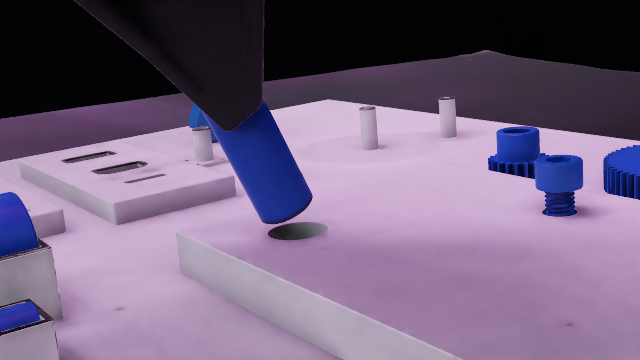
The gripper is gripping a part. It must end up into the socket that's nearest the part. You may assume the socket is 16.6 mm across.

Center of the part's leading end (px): (287, 208)
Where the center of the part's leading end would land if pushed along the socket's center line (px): (289, 233)

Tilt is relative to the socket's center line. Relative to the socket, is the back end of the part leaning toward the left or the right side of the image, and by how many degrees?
Toward the left side, 20 degrees

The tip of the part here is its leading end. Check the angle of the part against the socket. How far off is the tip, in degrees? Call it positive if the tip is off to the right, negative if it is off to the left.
+20°

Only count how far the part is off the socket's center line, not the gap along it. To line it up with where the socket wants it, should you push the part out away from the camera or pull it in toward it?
Push out

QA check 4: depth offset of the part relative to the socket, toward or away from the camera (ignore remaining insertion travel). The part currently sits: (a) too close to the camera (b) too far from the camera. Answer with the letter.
a
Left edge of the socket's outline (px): (268, 233)
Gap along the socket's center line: 7 mm
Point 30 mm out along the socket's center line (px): (288, 125)

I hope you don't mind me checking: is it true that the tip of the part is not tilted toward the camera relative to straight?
Yes
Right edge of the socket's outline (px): (328, 227)
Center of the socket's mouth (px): (298, 230)
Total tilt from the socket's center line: 23°
